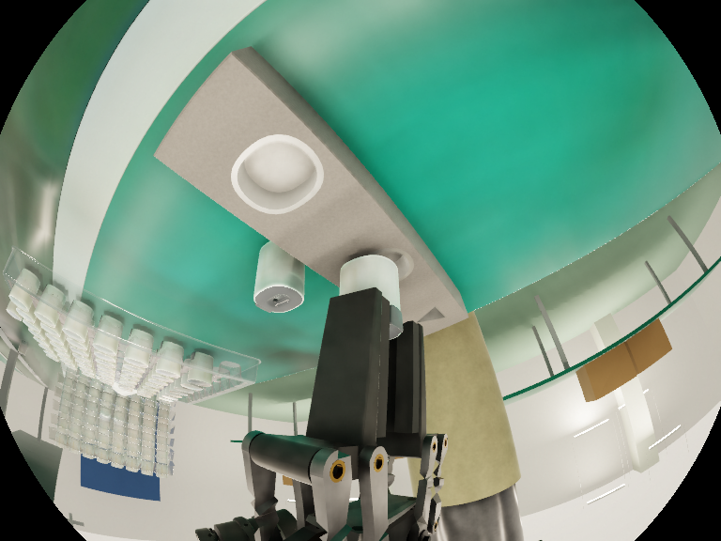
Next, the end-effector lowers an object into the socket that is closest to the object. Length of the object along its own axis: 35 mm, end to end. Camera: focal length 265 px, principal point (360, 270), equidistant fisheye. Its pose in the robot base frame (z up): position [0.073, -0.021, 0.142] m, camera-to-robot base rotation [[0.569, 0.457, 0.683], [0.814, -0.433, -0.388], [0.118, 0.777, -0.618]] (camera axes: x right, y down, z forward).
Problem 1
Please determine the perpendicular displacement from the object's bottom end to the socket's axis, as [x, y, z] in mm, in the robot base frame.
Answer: [9.3, 3.1, 0.0]

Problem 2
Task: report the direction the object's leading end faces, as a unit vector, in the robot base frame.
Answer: [0.00, 0.15, -0.99]

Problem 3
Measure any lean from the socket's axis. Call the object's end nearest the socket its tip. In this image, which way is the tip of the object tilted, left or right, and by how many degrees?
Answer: Right, 8 degrees

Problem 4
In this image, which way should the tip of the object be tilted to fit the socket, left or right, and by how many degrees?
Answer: Left, 8 degrees

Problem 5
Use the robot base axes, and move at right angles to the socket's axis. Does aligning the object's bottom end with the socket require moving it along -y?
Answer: No

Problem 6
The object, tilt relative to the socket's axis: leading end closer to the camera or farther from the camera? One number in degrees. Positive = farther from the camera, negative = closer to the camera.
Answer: -4

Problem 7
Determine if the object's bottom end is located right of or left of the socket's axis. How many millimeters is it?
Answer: Left, 6.8 mm

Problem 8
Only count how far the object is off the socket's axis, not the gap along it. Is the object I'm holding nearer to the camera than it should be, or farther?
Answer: It's nearer than it should be.

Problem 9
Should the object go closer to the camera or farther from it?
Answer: Farther

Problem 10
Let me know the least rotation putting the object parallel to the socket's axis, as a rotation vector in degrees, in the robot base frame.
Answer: [-9, 0, 0]
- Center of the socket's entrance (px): (381, 270)
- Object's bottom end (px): (369, 271)
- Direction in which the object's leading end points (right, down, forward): [0.01, -0.83, 0.55]
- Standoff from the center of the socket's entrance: 4.5 mm
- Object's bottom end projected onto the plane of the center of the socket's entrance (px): (368, 265)
